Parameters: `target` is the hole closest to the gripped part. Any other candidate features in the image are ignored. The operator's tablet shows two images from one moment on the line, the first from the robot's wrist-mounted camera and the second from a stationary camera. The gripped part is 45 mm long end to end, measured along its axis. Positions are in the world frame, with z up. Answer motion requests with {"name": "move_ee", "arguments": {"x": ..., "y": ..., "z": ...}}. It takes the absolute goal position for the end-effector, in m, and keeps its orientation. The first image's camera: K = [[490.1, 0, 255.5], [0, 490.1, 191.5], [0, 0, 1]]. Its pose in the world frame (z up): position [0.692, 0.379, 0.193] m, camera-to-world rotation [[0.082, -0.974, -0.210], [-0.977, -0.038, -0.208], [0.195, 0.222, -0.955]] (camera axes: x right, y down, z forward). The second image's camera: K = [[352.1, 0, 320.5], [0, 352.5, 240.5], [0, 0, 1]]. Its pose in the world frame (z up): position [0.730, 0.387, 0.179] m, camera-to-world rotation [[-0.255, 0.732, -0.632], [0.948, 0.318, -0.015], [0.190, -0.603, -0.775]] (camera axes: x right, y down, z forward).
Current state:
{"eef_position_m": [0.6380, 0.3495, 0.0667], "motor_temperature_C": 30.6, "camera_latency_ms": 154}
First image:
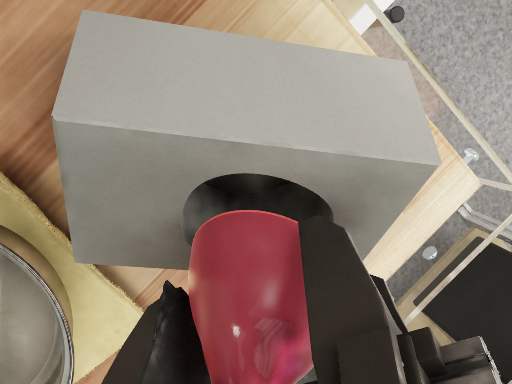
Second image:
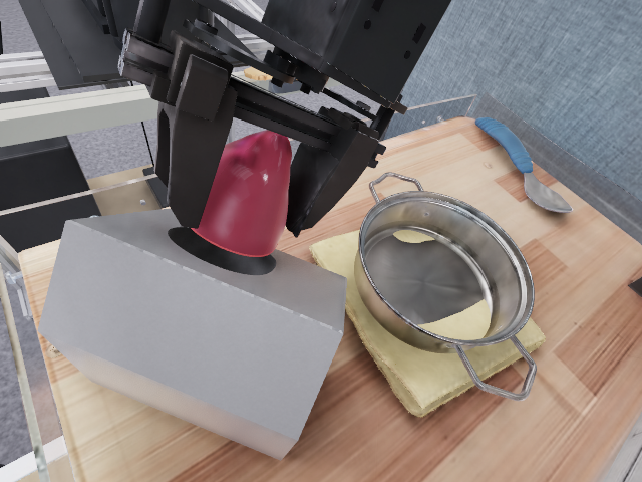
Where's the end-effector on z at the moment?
0.0667

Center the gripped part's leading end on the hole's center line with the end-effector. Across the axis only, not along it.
{"name": "move_ee", "arguments": {"x": 0.6456, "y": 0.3517, "z": 0.0732}}
